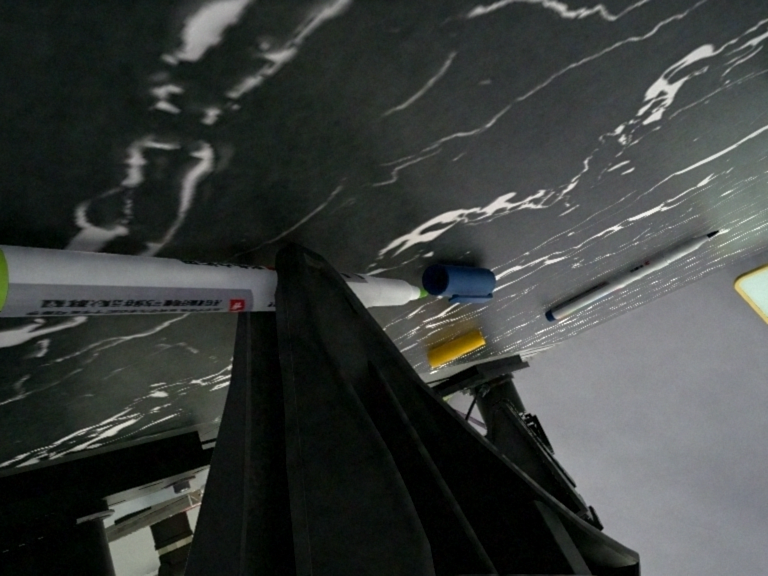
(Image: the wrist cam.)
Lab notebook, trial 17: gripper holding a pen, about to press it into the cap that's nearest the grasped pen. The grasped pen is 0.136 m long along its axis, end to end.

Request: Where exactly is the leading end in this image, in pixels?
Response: (426, 293)
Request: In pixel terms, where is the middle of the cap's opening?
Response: (435, 279)
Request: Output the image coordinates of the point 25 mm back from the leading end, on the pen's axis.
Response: (386, 292)
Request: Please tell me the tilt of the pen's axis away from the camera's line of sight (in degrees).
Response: 29
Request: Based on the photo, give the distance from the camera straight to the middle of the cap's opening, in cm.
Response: 18.9 cm
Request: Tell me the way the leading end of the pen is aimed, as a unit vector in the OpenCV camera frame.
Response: [0.55, 0.02, 0.83]
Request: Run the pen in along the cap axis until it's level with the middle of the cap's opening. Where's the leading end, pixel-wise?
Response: (429, 293)
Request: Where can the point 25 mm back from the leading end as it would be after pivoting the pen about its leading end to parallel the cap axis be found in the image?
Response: (386, 292)
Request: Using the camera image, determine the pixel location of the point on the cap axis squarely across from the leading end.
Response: (432, 279)
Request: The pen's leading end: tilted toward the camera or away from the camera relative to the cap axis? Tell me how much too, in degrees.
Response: 0°
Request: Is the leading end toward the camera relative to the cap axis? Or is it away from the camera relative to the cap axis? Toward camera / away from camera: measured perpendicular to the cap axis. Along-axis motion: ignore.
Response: away
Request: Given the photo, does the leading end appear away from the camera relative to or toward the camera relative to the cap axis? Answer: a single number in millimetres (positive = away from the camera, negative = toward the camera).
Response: 2.0
